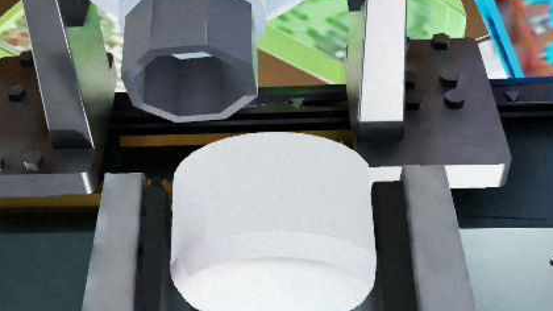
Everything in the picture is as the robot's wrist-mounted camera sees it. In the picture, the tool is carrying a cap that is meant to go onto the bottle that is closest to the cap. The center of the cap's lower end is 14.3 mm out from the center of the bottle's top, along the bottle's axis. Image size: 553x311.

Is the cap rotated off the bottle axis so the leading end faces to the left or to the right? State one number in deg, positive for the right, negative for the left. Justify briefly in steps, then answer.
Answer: Leading end at [271, 184]
10 mm back along its center line: [273, 267]
If it were straight, that would be at [272, 267]
The difference has a component of 0.5 px to the right
At about 9.52 px/mm, that's 0.5 / 9.52 = 0.1 mm
Its tail end leans asin(0.1 / 10) = 1° that way, so its leading end points to the left
So: -1

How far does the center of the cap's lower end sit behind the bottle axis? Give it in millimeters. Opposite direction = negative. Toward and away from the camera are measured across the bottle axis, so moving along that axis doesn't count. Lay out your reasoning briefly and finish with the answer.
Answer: Leading end at [271, 184], bottle at [189, 86]
Gap along the axis ≈ 14.3 mm
Pushed straight on, it lands at [268, 79]
Its miss has a component of 6.9 px toward the viewer
Scale that way ≈ 4.75 px/mm
Offset = 6.9 / 4.75 = 1.5 mm
So: -1.5

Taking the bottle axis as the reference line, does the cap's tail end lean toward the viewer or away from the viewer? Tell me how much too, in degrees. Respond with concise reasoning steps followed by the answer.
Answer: Leading end at [271, 184]
10 mm back along its center line: [273, 267]
If it were straight, that would be at [272, 267]
The difference has a component of 0.4 px toward the viewer
At about 3.65 px/mm, that's 0.4 / 3.65 = 0.1 mm
Its tail end leans asin(0.1 / 10) = 1° that way, so its leading end points away from the viewer
So: toward, 1°

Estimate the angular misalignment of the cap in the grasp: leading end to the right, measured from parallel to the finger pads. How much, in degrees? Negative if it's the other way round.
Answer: 0

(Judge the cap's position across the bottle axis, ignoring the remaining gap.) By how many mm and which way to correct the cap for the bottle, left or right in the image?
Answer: 9.6 mm left

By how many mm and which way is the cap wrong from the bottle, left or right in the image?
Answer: 9.6 mm right
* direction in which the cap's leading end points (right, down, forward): [0.04, -0.87, 0.50]
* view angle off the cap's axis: 61°
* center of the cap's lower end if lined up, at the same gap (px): [186, 189]
